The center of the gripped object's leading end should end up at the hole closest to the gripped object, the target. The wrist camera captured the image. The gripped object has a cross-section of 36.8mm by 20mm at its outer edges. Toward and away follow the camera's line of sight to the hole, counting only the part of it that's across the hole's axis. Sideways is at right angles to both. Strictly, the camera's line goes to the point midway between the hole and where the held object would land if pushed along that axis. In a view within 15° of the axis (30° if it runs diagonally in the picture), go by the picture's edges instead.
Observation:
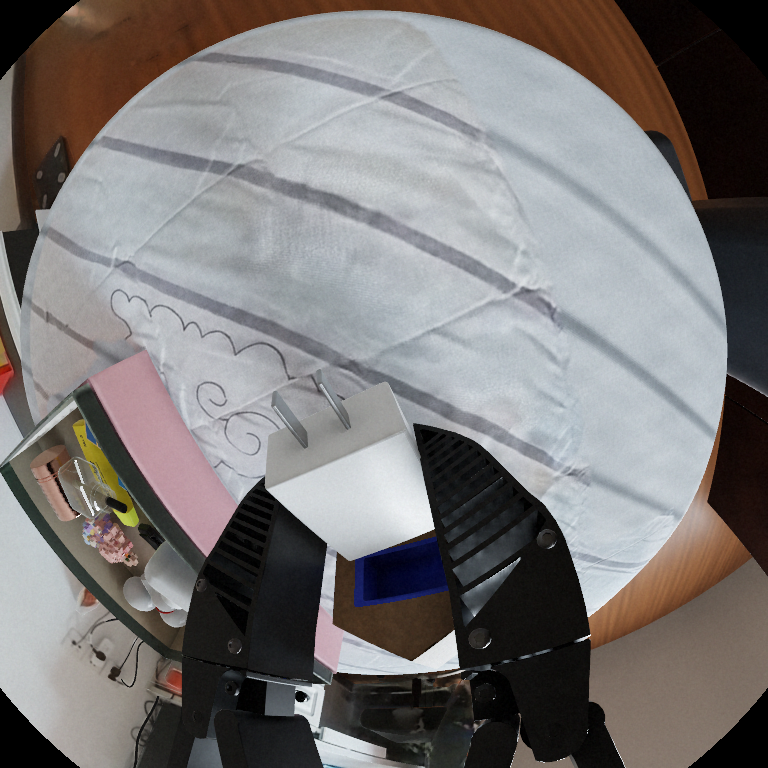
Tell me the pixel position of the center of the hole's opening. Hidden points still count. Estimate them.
(405, 571)
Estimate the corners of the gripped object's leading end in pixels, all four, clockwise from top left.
(341, 515), (433, 477), (453, 522), (349, 562)
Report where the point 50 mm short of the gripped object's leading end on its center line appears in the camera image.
(321, 423)
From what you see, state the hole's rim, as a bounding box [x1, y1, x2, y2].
[363, 538, 453, 601]
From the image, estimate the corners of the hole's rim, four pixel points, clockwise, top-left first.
(363, 558), (446, 538), (453, 583), (363, 601)
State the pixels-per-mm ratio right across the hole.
2.4
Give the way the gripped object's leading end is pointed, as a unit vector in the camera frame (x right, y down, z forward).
[0.36, 0.73, 0.58]
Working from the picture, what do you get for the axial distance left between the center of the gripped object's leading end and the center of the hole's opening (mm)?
32 mm
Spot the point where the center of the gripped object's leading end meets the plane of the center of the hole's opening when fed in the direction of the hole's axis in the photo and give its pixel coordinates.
(423, 557)
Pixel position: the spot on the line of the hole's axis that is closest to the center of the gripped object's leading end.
(370, 536)
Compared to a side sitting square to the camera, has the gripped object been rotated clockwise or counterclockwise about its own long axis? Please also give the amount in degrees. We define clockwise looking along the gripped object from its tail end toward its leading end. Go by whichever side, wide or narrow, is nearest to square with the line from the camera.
Clockwise, 18°
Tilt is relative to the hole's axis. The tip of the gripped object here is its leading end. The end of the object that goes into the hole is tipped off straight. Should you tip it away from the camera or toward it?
toward
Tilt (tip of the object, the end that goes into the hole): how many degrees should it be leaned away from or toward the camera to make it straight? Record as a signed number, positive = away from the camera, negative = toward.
-5°
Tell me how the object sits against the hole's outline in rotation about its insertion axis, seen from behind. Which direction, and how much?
Counterclockwise, 10 degrees
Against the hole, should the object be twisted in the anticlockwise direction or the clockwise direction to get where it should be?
clockwise
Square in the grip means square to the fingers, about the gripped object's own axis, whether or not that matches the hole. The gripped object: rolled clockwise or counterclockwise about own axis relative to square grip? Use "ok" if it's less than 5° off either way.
Counterclockwise
